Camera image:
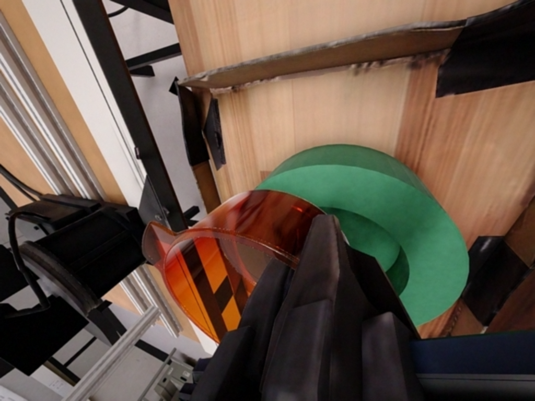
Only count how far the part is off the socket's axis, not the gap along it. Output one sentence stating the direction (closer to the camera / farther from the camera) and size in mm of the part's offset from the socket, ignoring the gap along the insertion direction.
The part is 10 mm closer to the camera.

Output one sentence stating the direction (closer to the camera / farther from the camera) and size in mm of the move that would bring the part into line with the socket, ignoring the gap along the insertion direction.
Move it 10 mm farther from the camera.

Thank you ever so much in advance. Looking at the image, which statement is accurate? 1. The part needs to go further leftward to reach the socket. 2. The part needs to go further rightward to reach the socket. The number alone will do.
2

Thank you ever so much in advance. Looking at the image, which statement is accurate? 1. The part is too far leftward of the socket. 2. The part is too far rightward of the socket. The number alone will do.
1

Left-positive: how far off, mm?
29 mm
